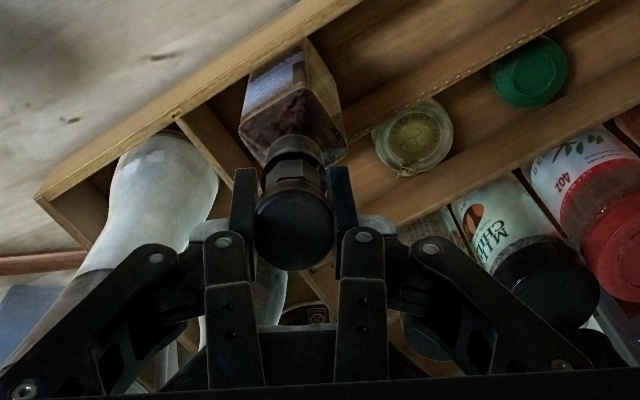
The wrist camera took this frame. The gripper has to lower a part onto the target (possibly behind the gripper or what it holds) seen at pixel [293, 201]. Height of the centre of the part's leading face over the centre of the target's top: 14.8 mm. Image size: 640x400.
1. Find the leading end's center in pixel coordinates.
x=293, y=216
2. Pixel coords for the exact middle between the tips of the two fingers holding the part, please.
x=291, y=189
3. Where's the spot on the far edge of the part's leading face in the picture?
x=293, y=253
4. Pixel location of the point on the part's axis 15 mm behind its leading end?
x=293, y=229
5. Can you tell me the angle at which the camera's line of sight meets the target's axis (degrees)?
30.1°
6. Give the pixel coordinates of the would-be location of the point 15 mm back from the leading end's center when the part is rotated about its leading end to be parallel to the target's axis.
x=293, y=240
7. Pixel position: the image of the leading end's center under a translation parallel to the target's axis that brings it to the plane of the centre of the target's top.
x=293, y=195
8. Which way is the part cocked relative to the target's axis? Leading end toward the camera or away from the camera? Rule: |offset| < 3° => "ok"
Away
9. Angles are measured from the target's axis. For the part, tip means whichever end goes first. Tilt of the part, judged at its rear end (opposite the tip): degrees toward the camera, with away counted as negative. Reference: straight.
15.6°
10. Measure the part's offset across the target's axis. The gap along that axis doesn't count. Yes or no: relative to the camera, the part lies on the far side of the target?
No
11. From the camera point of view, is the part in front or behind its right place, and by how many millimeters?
In front, 3 mm
